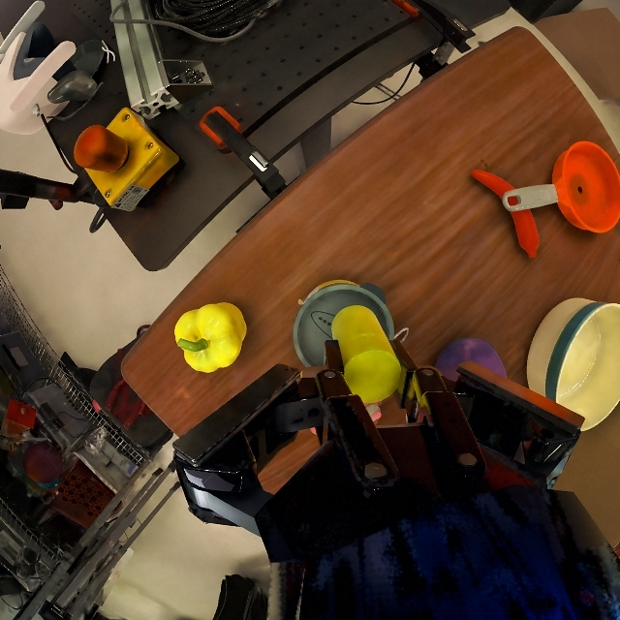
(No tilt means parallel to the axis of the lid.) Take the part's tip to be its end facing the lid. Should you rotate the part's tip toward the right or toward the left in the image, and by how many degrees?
Toward the right, 2°
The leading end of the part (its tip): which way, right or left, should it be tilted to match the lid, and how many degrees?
Right, 2°
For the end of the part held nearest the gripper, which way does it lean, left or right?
right
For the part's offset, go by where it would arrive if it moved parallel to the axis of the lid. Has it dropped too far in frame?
No
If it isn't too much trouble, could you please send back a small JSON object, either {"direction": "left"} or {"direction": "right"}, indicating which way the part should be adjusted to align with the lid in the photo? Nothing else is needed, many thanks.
{"direction": "left"}
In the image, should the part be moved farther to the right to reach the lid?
No
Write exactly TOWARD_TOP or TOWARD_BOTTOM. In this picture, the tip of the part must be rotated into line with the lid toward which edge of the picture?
TOWARD_BOTTOM
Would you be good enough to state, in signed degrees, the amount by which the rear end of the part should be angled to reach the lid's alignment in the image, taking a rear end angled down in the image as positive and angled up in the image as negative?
-11°
